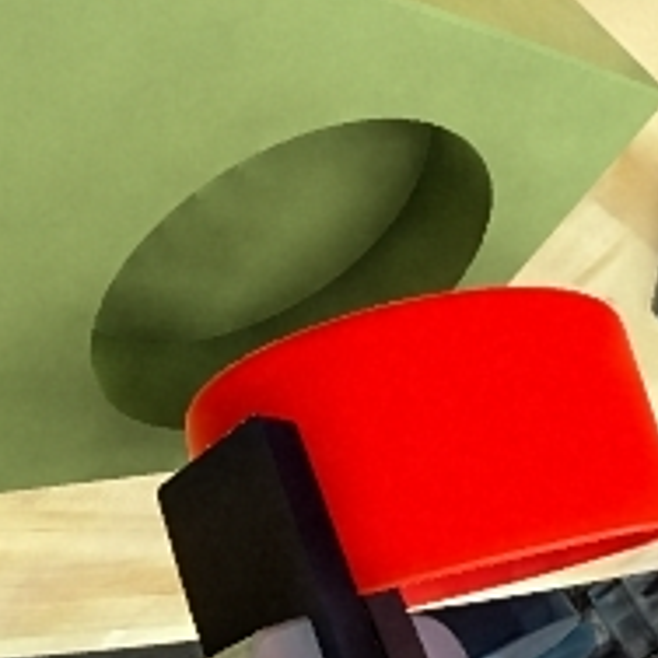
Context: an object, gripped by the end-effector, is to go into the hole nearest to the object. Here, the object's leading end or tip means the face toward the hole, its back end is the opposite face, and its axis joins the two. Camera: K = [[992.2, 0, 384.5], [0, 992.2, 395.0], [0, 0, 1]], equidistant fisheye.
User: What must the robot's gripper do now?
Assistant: Swing the object's back end 18 degrees to the right and 9 degrees nearer to the camera, pivoting on its leading end. Shift the object 7.2 mm to the left and 4.2 mm nearer to the camera. Then push it straight in.
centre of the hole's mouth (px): [302, 292]
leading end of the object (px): [403, 371]
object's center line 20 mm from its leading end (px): [432, 492]
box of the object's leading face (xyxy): [187, 280, 614, 437]
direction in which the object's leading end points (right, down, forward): [-0.22, -0.94, 0.25]
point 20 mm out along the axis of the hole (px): [359, 386]
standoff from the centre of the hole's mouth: 19.7 mm
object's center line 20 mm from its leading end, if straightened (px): [467, 472]
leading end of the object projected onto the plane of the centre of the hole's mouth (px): [345, 281]
